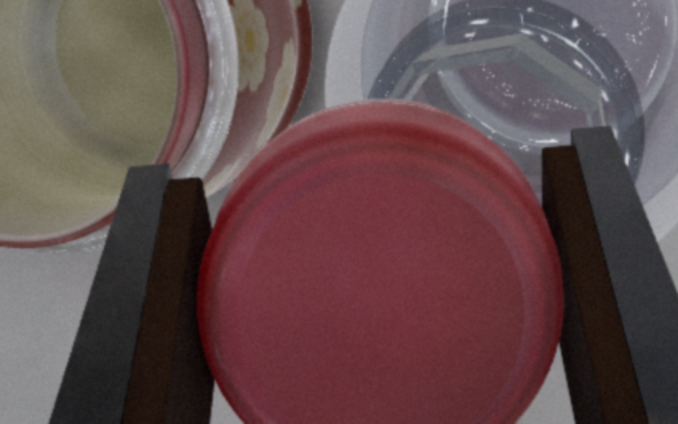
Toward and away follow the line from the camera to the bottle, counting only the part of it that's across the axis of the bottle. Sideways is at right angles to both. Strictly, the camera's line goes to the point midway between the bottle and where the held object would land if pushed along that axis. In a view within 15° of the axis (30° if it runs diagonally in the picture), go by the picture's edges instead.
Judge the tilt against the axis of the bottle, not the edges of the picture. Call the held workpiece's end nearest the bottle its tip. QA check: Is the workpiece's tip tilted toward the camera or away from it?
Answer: The tip is tilted 5° away from the camera.
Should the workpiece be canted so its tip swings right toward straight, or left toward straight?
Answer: Right
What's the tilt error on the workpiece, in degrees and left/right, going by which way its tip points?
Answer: 8° left
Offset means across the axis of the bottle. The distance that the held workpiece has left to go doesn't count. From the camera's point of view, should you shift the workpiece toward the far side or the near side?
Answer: The near side
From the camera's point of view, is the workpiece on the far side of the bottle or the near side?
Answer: The far side
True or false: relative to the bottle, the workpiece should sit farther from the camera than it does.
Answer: False
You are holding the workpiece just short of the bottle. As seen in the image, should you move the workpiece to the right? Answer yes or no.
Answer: Yes
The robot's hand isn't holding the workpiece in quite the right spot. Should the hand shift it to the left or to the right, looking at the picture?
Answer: It should shift it to the right.
